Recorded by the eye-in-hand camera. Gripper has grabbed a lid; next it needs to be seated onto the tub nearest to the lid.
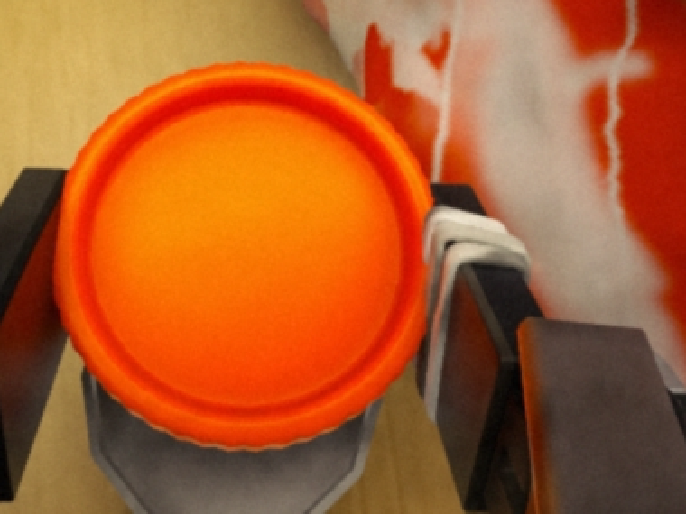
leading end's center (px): (246, 254)
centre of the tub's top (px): (232, 385)
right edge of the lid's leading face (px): (430, 255)
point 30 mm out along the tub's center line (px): (230, 375)
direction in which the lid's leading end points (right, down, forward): [-0.04, 0.33, 0.94]

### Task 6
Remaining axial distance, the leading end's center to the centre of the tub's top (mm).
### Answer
Hard to tell when looking along the axis: probably 4 to 17 mm. A side view would settle it.
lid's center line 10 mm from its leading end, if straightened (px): (247, 238)
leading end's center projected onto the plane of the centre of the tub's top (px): (245, 272)

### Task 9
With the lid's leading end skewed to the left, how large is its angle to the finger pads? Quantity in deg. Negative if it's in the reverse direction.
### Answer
0

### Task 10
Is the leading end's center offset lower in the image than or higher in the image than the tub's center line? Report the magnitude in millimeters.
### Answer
17 mm higher

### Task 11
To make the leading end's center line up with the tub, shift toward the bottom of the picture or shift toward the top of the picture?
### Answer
down

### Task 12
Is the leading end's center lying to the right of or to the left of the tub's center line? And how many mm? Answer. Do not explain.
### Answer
2 mm right
